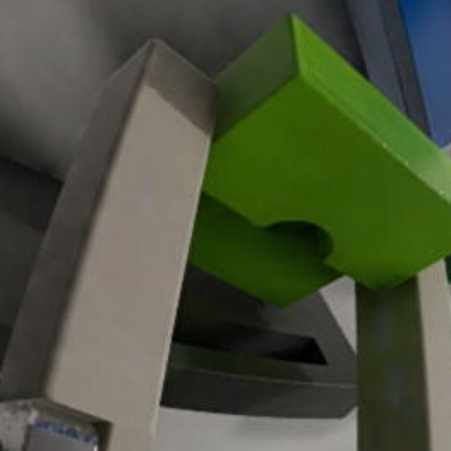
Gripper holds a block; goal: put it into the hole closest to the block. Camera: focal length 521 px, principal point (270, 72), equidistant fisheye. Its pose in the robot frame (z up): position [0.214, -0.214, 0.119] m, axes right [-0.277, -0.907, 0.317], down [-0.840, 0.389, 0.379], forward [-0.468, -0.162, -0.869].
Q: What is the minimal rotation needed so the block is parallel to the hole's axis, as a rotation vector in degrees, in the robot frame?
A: [15, 12, 7]
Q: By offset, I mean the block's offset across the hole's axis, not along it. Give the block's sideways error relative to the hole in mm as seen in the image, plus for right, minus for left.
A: -18.4 mm
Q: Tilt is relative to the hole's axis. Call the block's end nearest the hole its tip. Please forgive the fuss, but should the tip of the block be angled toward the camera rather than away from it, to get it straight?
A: Yes
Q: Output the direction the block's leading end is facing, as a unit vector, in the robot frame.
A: [-0.49, 0.81, -0.32]
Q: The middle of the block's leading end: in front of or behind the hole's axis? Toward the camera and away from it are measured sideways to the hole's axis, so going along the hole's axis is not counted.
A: behind
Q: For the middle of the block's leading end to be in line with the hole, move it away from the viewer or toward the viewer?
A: toward
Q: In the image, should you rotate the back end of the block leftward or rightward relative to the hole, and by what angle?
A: Leftward, 17°
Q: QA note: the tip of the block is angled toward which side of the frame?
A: Left
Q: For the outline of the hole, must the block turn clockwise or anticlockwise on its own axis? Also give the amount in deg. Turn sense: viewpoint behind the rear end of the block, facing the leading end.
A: anticlockwise, 6°
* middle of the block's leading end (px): (199, 252)
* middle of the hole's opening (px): (229, 337)
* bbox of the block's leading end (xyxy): [94, 179, 283, 309]
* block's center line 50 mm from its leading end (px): (356, 144)
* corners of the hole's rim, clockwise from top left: (110, 293), (314, 337), (329, 365), (114, 328)
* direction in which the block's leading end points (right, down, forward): [-0.70, 0.60, 0.38]
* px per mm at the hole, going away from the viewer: 2.4
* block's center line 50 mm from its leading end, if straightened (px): (312, 88)
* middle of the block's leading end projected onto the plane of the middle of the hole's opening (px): (183, 274)
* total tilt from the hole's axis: 20°
